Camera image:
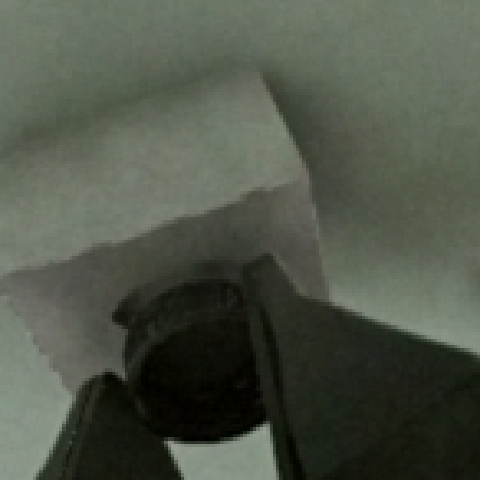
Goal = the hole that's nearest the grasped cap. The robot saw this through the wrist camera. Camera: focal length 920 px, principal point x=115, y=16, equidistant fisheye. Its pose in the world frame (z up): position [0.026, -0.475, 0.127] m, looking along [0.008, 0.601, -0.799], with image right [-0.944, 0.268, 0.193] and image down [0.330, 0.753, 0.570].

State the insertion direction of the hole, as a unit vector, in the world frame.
[0.00, 0.00, -1.00]

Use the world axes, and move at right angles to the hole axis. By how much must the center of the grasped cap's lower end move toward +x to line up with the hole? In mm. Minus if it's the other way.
0.1

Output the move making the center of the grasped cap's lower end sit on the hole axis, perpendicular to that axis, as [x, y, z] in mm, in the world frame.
[0.1, -0.2, 0.0]

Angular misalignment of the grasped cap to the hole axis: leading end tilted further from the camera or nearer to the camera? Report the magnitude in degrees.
further, 19°

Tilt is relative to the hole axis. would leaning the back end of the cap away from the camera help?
yes

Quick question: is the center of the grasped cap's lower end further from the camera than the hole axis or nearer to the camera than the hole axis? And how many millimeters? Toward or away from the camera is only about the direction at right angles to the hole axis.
further, 0.2 mm

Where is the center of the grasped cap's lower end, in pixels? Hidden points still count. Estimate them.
x=202, y=340

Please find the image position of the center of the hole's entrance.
x=194, y=316

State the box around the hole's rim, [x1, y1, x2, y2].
[108, 260, 277, 365]

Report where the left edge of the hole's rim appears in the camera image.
x=111, y=341

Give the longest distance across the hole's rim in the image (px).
174 px

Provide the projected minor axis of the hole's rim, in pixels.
95 px

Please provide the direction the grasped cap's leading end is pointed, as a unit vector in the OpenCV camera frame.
[-0.09, -0.30, 0.95]

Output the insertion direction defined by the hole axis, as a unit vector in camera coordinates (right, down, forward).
[-0.19, -0.57, 0.80]

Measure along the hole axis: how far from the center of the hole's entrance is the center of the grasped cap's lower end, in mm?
5.5 mm

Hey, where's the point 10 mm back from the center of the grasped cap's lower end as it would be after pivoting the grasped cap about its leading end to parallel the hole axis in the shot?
x=216, y=384

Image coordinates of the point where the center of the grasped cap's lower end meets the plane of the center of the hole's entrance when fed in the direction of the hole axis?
x=194, y=316
